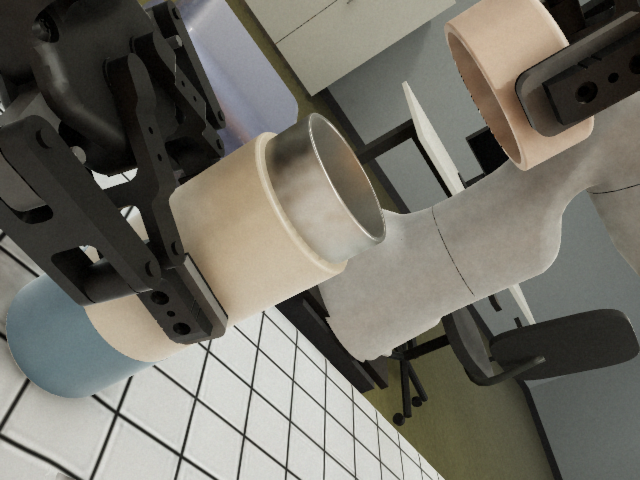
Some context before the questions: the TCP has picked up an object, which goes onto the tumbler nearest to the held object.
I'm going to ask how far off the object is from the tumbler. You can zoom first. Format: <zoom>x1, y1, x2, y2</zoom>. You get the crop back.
<zoom>250, 0, 640, 390</zoom>
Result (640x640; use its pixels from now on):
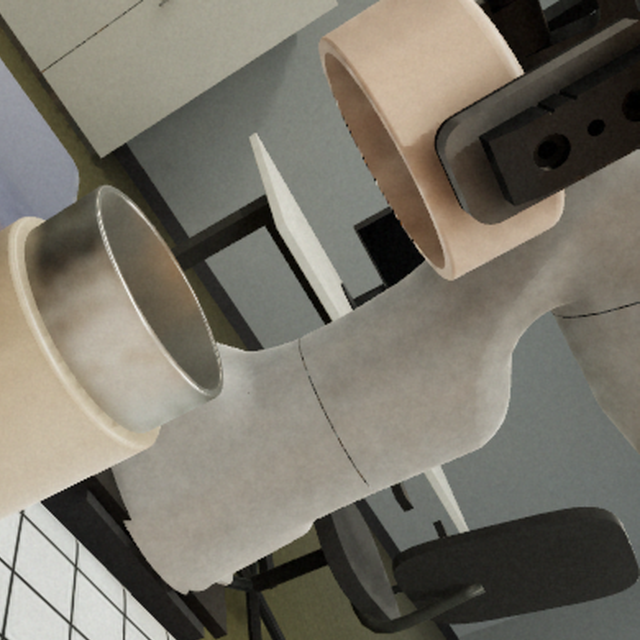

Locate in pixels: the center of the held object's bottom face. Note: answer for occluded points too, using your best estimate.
[383, 163]

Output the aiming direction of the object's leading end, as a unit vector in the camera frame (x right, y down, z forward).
[-0.84, 0.47, 0.26]

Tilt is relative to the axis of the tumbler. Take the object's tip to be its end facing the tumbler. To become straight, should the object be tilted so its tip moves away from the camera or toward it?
It should be tilted so its tip moves away from the camera.

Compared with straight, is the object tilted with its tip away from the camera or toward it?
It's tilted with its tip toward the camera.

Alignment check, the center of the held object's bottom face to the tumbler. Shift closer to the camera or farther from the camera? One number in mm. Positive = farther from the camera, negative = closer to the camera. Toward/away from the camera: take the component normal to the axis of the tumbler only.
-19.7

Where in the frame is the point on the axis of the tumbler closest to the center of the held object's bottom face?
[387, 163]

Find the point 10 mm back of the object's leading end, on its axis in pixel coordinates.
[423, 139]

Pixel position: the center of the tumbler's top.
[165, 289]

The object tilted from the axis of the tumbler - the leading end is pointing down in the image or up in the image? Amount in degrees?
Down, 1°

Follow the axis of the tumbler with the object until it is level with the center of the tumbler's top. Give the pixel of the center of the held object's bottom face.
[179, 278]
